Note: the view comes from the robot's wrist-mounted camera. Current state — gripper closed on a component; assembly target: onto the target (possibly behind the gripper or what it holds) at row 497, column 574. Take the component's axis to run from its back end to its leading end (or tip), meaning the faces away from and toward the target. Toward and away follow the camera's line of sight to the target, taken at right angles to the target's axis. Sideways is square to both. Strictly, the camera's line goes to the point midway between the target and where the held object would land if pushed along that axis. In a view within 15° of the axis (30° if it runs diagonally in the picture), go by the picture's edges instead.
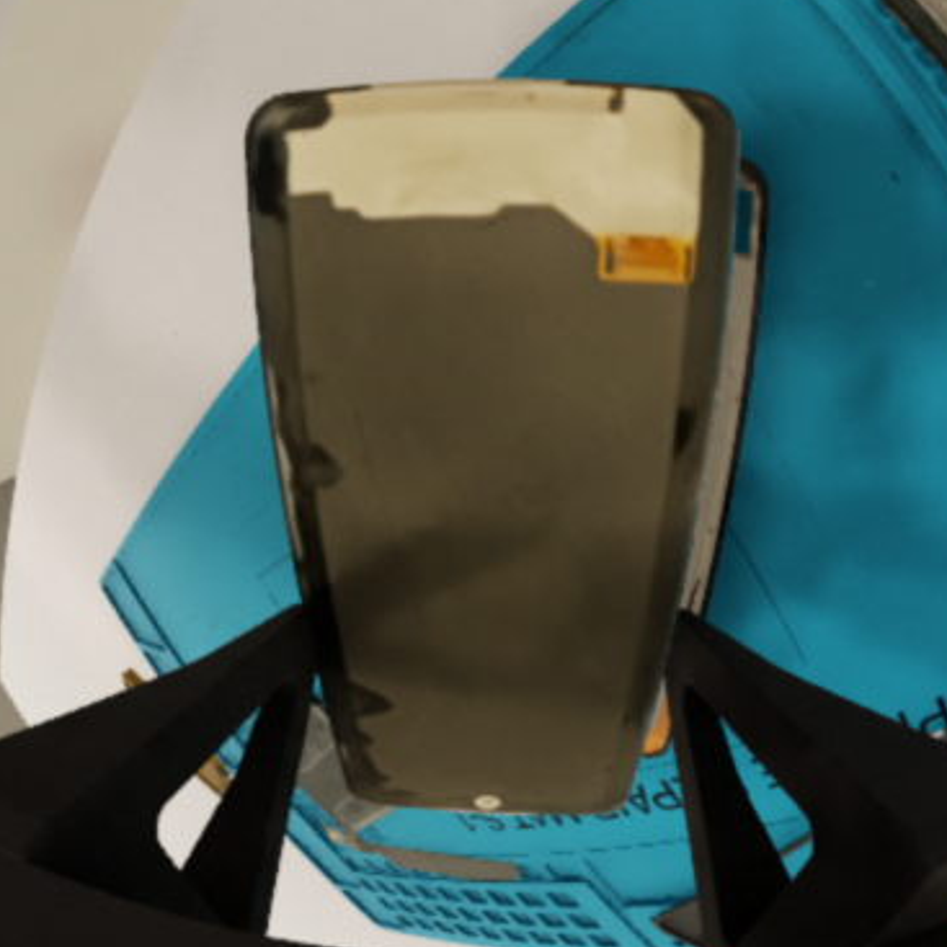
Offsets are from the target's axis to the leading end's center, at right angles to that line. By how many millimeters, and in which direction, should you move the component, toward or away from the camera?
4 mm away from the camera
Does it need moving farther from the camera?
Yes.
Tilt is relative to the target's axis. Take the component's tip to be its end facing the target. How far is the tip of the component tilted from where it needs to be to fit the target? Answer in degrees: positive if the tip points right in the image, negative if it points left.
-22°
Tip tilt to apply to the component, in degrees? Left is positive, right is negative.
-22°
